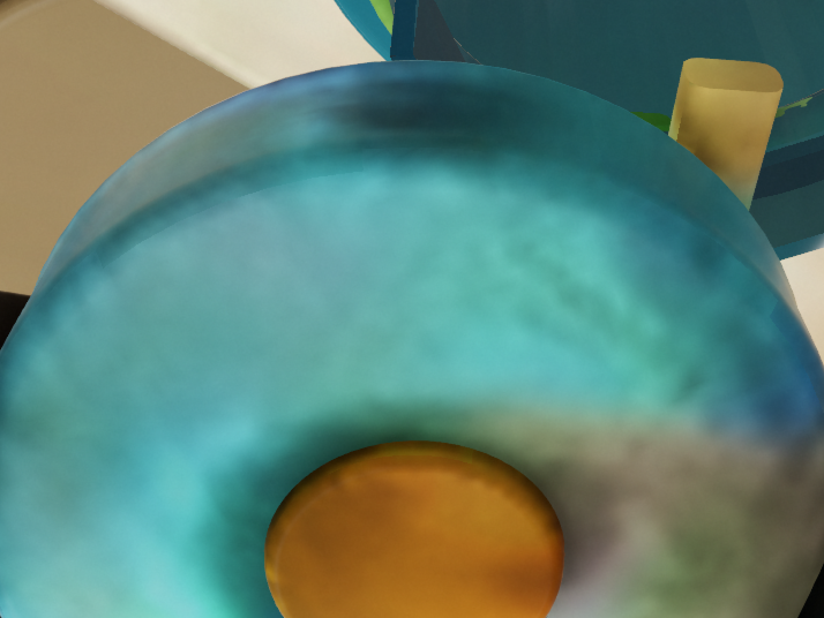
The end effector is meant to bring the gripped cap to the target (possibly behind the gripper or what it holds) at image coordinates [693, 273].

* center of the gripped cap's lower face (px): (424, 413)
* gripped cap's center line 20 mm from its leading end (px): (419, 576)
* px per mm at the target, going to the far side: 7.3
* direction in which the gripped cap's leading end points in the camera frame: [-0.09, -0.44, 0.89]
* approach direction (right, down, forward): [-0.06, -0.63, 0.77]
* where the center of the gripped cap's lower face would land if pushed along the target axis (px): (428, 300)
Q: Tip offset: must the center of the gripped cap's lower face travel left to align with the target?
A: no
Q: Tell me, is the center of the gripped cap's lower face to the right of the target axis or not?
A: no
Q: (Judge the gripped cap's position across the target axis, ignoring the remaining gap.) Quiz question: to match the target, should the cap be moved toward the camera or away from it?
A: Toward it
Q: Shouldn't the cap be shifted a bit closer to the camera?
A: Yes
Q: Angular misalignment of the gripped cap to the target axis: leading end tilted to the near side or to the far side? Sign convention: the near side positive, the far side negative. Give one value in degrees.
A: -12.9
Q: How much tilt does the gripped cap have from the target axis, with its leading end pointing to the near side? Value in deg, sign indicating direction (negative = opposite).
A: -12.9
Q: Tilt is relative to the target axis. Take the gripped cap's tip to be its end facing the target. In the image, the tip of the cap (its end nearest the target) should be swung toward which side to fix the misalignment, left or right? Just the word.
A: right
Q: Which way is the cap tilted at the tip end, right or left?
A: Left
